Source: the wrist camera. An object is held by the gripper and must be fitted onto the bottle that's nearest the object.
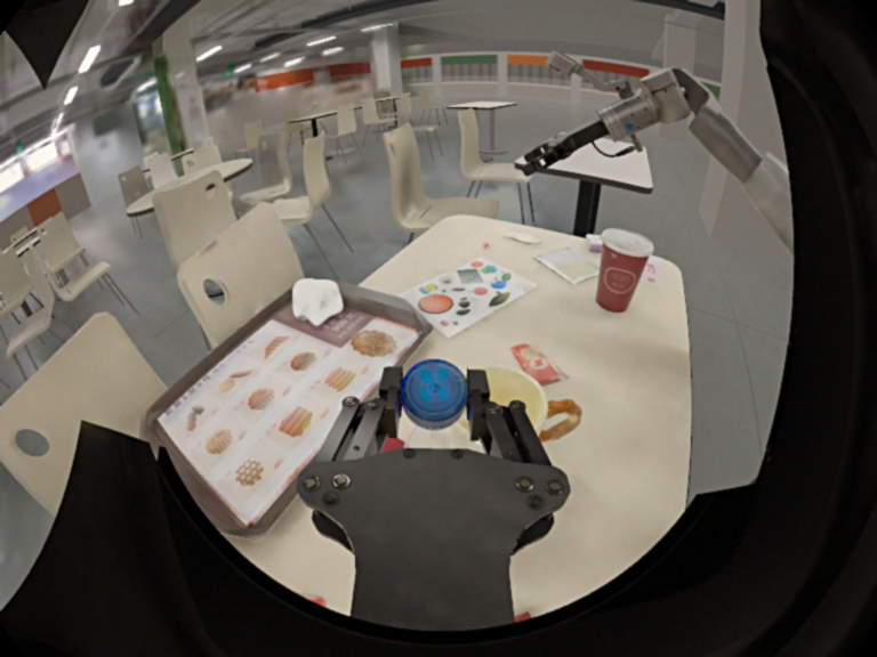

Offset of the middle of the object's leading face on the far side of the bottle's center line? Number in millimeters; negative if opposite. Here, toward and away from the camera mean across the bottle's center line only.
+2
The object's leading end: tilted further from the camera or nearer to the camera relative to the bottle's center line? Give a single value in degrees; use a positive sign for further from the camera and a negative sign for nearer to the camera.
+19.9
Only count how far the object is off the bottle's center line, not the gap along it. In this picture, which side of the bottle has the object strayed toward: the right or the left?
It has strayed toward the left.
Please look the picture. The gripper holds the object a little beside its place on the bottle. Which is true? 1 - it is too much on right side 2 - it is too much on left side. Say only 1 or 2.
2
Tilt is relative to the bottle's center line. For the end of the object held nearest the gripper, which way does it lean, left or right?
right
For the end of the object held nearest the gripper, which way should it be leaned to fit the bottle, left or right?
left
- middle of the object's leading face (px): [433, 400]
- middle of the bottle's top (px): [453, 417]
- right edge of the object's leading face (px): [465, 399]
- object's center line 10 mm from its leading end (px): [434, 393]
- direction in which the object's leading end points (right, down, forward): [-0.04, 0.51, 0.86]
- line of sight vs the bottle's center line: 36.2°
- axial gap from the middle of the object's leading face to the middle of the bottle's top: 12 mm
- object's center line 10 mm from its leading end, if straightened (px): [432, 387]
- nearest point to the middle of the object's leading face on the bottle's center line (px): [453, 402]
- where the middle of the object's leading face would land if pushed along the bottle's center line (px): [435, 414]
